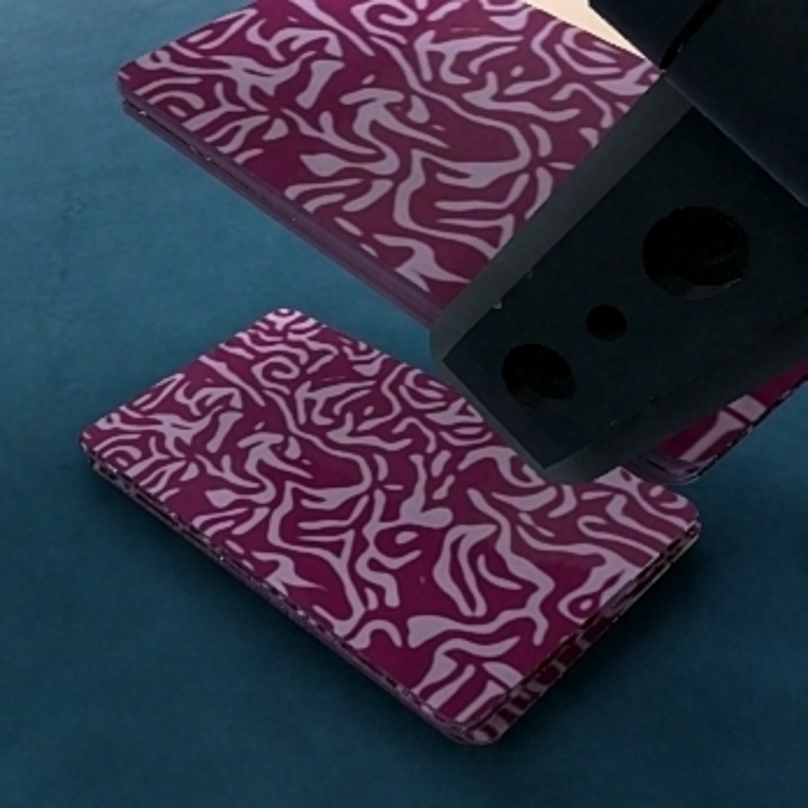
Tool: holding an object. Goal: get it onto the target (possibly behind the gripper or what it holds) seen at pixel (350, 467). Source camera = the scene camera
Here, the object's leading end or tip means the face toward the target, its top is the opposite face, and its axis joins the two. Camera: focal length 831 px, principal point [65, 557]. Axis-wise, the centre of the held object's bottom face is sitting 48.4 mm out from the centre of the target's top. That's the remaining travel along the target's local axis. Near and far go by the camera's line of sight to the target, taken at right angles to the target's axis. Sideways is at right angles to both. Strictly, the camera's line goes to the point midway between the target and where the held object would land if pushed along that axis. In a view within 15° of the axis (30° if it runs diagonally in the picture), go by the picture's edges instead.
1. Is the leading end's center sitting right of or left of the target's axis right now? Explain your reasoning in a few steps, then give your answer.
Leading end at [492, 171], target at [350, 467]
Gap along the axis ≈ 48.4 mm
Pushed straight on, it lands at [431, 448]
Its miss has a component of 76.8 px right
Scale that way ≈ 6.13 px/mm
Offset = 76.8 / 6.13 = 12.5 mm
=> right
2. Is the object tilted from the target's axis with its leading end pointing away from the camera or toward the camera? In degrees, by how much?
away, 8 degrees
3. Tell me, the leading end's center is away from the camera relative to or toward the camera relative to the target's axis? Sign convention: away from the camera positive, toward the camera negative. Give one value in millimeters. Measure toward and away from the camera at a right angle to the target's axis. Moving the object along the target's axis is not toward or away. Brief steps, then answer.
Leading end at [492, 171], target at [350, 467]
Gap along the axis ≈ 48.4 mm
Pushed straight on, it lands at [431, 448]
Its miss has a component of 28.7 px away from the camera
Scale that way ≈ 3.95 px/mm
Offset = 28.7 / 3.95 = 7.3 mm
=> 7.3
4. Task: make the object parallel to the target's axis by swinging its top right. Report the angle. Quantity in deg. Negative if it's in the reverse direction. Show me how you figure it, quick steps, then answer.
Leading end at [492, 171]
10 mm back along its center line: [526, 96]
If it were straight, that would be at [509, 90]
The difference has a component of 17.7 px right
At about 9.21 px/mm, that's 17.7 / 9.21 = 1.9 mm
Its top leans asin(1.9 / 10) = 11° that way, so its leading end points left
=> -11
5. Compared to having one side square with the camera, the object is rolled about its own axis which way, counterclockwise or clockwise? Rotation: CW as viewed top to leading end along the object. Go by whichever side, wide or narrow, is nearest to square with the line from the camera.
clockwise
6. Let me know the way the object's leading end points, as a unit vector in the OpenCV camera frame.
[0.03, 0.50, 0.86]
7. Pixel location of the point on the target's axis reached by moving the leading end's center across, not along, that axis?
[383, 198]
